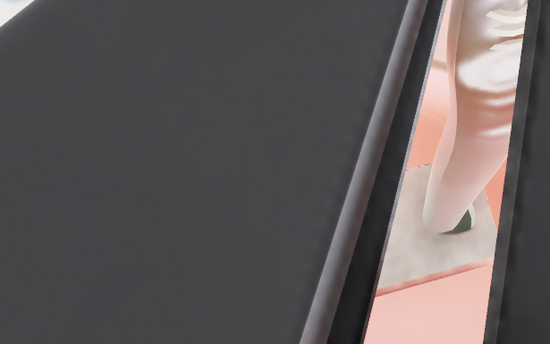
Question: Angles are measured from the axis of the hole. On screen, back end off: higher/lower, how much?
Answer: Higher, 3.9°
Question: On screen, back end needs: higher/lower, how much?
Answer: Lower, 3.9°
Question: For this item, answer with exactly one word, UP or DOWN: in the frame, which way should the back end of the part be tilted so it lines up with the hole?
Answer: DOWN
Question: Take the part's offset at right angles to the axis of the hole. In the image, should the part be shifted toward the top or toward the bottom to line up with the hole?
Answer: Toward the top
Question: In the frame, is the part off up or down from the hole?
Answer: down
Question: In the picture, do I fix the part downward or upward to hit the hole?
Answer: Fix it upward in the picture.
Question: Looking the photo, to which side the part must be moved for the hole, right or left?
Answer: Right
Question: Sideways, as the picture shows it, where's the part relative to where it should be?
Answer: Too far left
